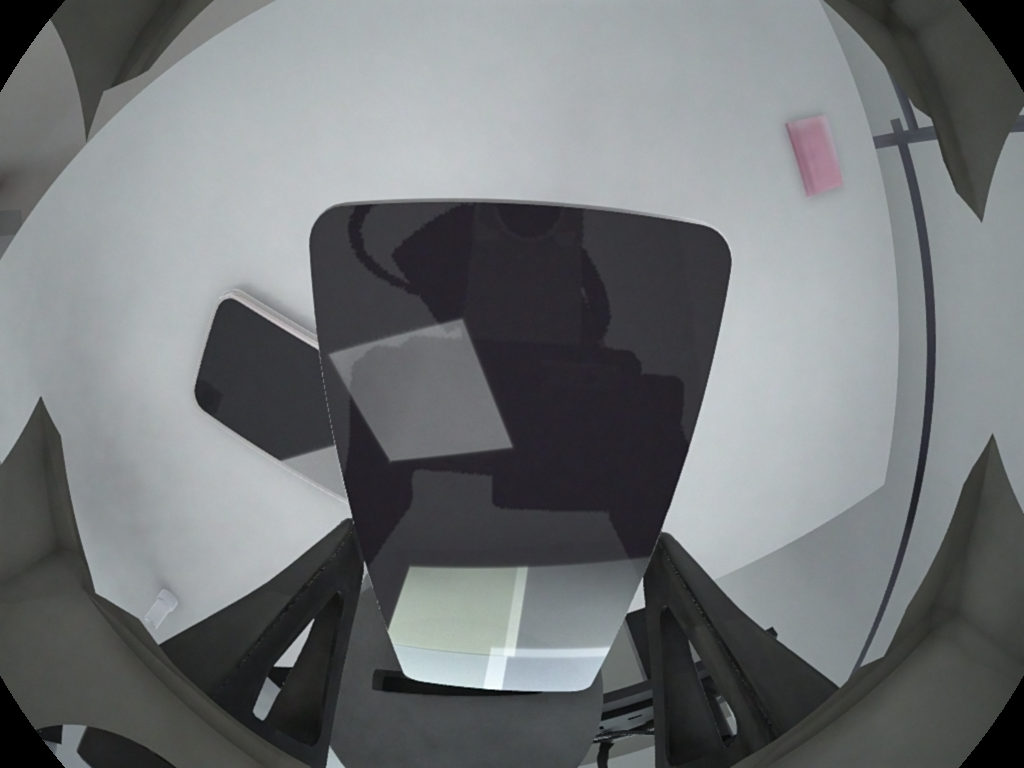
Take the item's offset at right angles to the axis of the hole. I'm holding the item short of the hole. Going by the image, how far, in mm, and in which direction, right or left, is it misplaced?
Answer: 19 mm, right

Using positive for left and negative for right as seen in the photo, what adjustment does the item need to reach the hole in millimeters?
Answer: +19 mm

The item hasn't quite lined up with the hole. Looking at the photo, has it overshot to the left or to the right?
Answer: It has overshot to the right.

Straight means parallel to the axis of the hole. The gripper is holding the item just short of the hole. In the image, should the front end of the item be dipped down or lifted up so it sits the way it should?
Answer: up

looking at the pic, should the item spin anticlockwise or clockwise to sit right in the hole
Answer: anticlockwise
